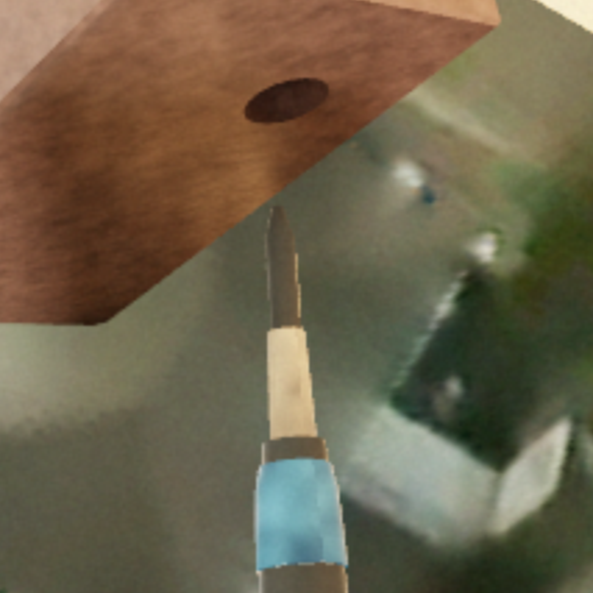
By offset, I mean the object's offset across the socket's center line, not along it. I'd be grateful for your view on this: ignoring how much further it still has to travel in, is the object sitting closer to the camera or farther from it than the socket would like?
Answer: closer
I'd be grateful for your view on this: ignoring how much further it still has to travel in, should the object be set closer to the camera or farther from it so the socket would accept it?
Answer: farther
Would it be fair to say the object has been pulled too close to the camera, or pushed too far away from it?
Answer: pulled
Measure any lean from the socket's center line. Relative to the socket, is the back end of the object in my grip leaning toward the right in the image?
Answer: No
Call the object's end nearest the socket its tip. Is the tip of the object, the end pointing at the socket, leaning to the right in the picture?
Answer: Yes
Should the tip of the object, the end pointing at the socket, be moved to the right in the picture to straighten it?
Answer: No
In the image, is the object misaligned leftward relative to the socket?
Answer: Yes
